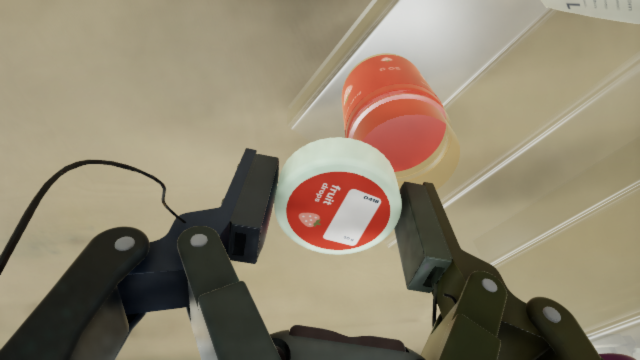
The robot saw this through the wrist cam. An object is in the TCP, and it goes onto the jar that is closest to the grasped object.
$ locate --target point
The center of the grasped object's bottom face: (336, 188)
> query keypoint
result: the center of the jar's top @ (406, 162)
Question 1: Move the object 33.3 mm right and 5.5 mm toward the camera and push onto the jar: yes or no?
Yes. It's already straight, so go ahead.
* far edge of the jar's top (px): (409, 201)
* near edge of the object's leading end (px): (323, 137)
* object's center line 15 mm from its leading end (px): (337, 209)
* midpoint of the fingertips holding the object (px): (337, 174)
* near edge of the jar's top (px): (401, 115)
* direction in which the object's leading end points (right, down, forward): [0.03, -0.58, 0.81]
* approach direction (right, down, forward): [0.02, -0.60, 0.80]
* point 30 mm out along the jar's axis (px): (421, 206)
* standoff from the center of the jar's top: 3.1 mm
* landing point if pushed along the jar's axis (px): (336, 184)
